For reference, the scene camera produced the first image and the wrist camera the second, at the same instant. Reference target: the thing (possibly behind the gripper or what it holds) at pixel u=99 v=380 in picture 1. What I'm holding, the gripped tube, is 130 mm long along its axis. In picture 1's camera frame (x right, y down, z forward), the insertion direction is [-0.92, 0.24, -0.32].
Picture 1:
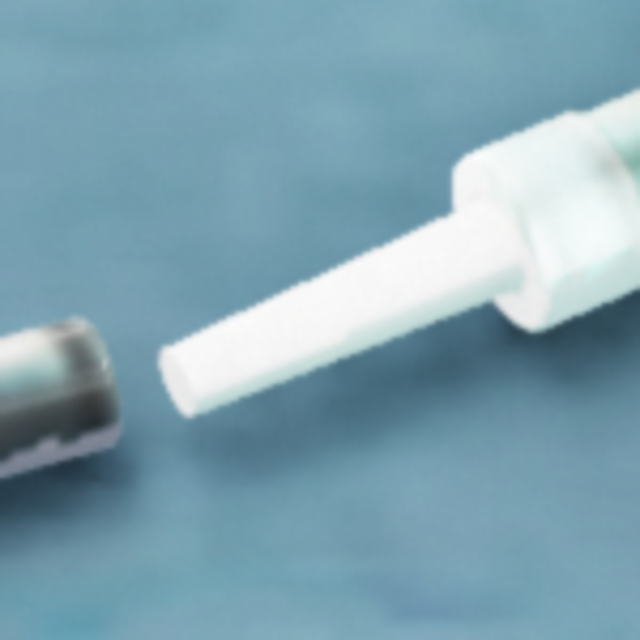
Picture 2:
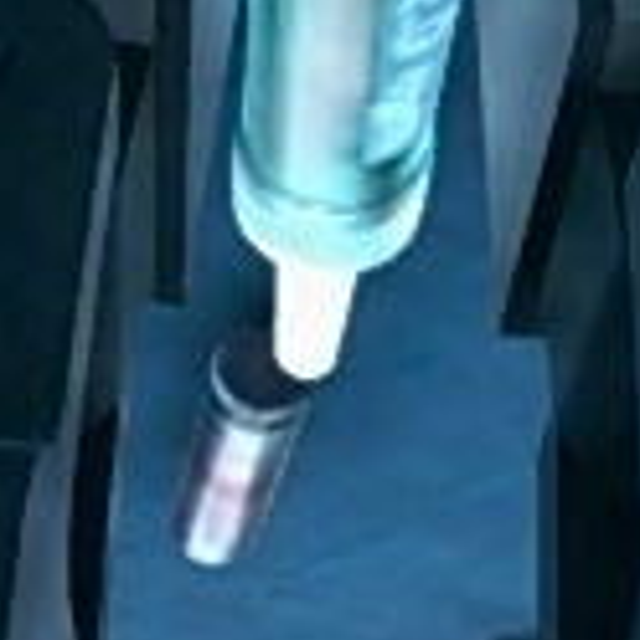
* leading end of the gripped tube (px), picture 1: (177, 383)
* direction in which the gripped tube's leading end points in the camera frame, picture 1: [-0.86, 0.36, -0.36]
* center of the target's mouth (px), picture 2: (264, 369)
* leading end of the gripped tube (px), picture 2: (305, 352)
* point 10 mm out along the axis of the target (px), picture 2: (280, 322)
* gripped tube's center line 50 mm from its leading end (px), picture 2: (344, 61)
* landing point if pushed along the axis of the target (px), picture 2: (296, 376)
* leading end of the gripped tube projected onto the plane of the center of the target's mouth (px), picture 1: (115, 400)
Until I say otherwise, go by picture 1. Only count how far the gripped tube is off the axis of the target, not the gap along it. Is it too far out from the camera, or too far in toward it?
Too far in toward the camera, 2.8 mm.
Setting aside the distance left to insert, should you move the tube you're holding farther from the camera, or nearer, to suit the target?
Farther
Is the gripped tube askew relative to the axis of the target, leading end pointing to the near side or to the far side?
near side
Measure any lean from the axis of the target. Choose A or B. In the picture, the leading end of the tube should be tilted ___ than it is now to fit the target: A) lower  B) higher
B
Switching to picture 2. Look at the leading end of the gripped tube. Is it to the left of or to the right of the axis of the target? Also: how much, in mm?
right, 3.4 mm
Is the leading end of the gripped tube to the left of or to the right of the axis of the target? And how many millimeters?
right, 3.4 mm
